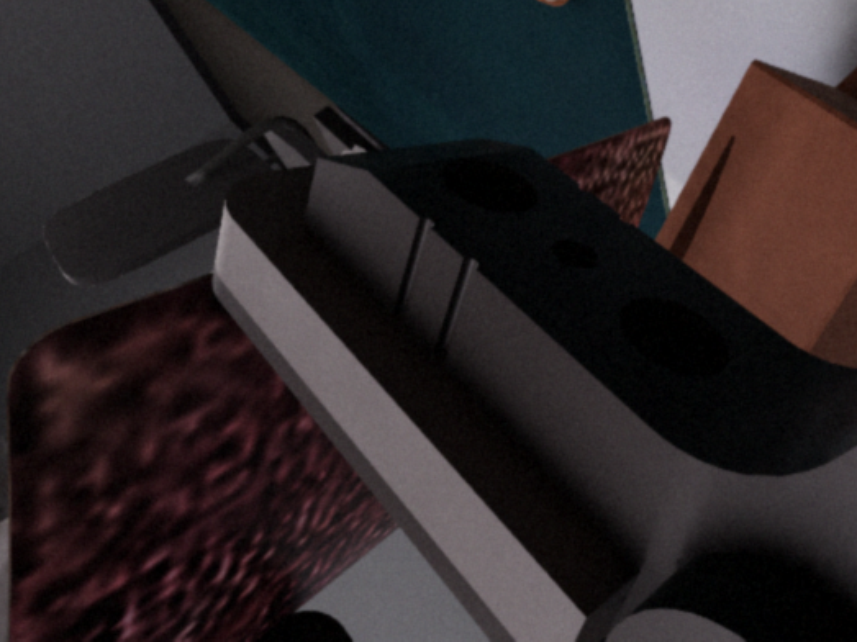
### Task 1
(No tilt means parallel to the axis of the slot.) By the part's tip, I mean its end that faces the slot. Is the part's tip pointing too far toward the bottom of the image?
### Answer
No
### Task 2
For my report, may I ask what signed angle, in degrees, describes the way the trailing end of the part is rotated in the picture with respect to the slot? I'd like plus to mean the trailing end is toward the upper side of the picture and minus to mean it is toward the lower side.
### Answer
-19.0°
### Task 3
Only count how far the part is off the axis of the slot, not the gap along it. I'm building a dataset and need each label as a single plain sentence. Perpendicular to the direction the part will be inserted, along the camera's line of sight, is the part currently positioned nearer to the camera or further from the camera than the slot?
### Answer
It is positioned further from the camera.
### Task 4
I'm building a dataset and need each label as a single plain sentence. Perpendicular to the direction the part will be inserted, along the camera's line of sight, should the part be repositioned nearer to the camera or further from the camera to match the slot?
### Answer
It should be repositioned nearer to the camera.
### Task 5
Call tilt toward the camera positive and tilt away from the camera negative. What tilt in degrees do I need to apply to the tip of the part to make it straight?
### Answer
+13.5°
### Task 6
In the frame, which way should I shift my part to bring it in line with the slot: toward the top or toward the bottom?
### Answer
bottom
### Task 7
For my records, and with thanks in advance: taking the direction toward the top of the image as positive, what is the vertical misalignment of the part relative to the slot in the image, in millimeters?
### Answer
+2.8 mm
